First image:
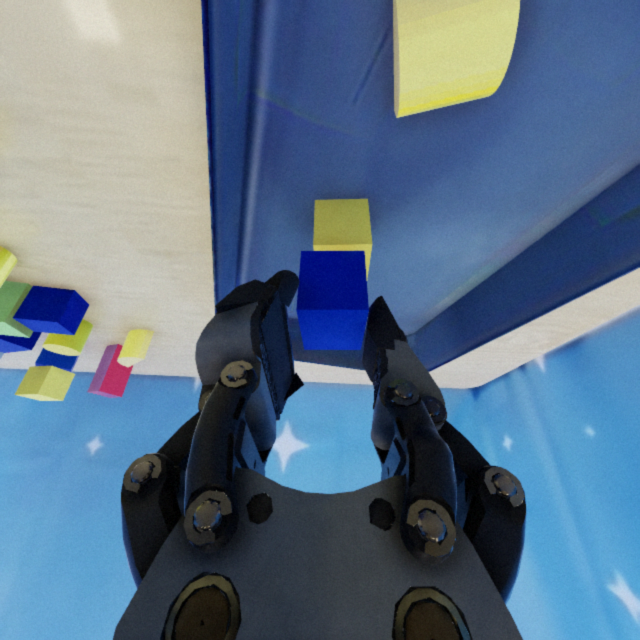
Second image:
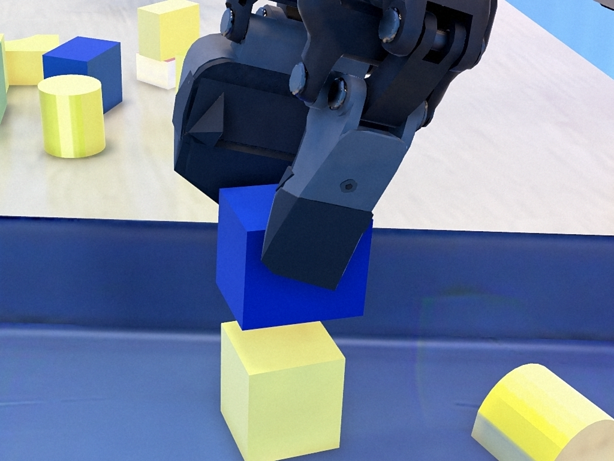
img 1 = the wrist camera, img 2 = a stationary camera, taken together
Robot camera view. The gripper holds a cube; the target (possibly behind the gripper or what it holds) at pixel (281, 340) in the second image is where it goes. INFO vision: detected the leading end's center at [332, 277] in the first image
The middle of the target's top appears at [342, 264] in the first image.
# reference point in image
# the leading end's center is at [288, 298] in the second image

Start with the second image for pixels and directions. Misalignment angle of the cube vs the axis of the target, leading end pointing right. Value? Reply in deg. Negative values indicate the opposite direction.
-2

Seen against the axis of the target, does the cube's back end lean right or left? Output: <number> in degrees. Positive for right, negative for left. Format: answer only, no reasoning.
2

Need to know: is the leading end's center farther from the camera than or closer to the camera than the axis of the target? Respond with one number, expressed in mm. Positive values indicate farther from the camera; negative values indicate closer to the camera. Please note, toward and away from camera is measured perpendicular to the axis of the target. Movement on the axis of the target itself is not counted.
6

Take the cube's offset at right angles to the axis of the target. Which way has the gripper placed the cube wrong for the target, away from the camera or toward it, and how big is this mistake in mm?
Away from the camera, 6 mm.

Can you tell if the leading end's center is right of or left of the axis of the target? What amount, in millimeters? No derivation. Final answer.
right, 1 mm

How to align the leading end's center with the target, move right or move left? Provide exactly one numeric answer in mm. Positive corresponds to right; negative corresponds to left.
-1

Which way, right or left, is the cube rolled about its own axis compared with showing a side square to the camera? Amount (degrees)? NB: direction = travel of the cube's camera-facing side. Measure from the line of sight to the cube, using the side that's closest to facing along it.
right, 21°

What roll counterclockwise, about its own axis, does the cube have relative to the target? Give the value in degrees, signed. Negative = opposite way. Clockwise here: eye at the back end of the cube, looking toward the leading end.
-1
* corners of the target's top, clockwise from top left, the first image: [312, 245], [372, 244], [367, 281], [316, 282]
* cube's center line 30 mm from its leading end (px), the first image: [332, 332]
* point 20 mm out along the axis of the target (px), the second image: [283, 279]
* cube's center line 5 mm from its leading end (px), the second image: [289, 283]
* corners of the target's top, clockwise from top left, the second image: [220, 322], [311, 308], [346, 358], [248, 374]
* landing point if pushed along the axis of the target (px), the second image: [287, 329]
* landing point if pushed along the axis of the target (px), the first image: [332, 260]

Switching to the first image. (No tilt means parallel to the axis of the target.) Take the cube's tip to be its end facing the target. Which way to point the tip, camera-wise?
Toward the camera.
